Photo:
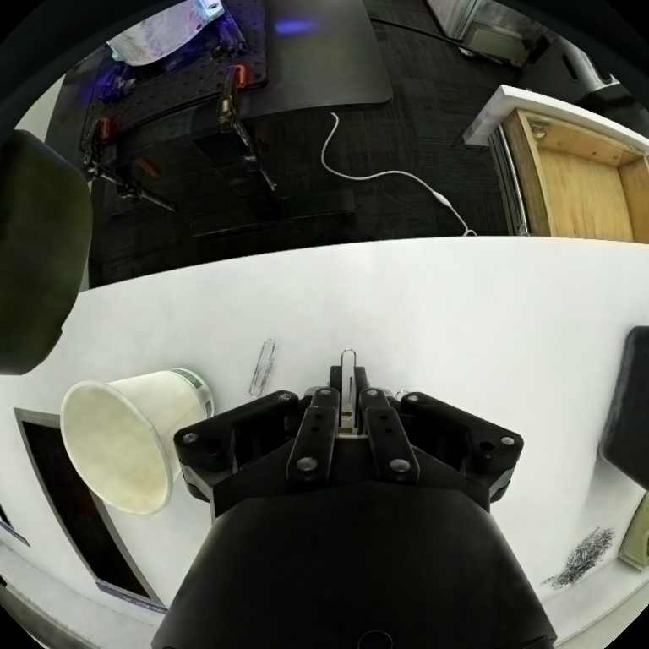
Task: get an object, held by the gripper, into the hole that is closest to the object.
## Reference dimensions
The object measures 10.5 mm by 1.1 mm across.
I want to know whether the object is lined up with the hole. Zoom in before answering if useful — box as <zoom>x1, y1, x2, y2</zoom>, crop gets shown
<zoom>290, 340, 390, 440</zoom>
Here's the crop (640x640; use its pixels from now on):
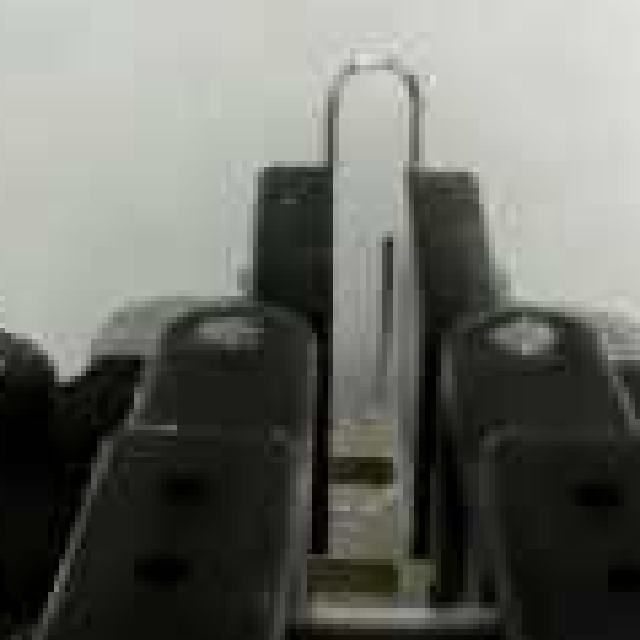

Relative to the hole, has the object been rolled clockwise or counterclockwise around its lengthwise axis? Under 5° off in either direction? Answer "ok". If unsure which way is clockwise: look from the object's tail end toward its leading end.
Counterclockwise

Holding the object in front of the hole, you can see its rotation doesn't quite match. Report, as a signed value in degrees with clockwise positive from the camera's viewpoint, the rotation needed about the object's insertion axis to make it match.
+10 degrees

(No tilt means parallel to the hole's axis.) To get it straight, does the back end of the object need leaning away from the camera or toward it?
Toward the camera

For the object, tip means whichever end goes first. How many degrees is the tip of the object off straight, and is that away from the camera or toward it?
6°, toward the camera

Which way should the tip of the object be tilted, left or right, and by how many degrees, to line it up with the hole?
Left, 4 degrees

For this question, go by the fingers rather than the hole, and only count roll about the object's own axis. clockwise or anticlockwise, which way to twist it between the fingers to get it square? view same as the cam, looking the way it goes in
clockwise

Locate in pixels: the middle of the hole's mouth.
(328, 575)

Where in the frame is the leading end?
(357, 518)

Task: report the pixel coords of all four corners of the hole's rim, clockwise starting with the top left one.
(256, 553), (401, 561), (403, 596), (254, 587)

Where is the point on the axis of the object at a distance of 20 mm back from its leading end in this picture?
(362, 342)

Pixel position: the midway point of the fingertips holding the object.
(365, 257)

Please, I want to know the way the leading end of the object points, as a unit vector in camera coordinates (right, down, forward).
[0.00, 0.98, 0.21]

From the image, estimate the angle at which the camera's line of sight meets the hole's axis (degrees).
51°

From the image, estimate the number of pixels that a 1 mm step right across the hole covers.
9.7

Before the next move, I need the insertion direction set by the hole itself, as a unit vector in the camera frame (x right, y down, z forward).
[-0.05, 0.95, 0.32]

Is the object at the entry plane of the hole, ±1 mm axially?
No

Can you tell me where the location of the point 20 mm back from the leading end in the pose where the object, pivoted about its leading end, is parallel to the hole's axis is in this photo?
(376, 354)

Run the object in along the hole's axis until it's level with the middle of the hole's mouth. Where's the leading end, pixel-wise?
(351, 573)

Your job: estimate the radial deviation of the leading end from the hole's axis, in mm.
2 mm
